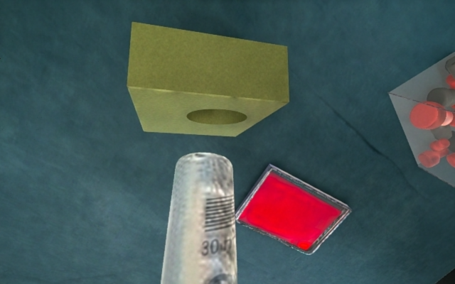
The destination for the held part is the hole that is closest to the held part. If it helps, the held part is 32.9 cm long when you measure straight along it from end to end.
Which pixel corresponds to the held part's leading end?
(204, 164)
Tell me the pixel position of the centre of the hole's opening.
(216, 117)
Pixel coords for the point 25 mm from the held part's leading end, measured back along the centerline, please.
(202, 203)
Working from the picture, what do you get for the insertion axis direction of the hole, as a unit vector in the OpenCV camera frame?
[0.01, -0.99, 0.17]
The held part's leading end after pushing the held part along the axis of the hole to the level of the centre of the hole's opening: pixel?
(205, 119)
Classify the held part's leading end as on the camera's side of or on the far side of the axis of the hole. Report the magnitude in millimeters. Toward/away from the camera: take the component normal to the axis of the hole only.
Hard to tell from this view: somewhere between 3 mm to the far side and 14 mm to the far side. A closer look or another angle would help.
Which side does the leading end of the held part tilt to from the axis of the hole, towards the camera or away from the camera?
away
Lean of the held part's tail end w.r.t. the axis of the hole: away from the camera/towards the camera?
towards
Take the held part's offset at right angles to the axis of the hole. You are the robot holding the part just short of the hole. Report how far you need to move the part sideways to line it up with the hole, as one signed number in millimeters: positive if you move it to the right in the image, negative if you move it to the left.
+7 mm
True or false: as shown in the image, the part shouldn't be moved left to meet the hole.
True
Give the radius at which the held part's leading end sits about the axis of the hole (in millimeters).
9
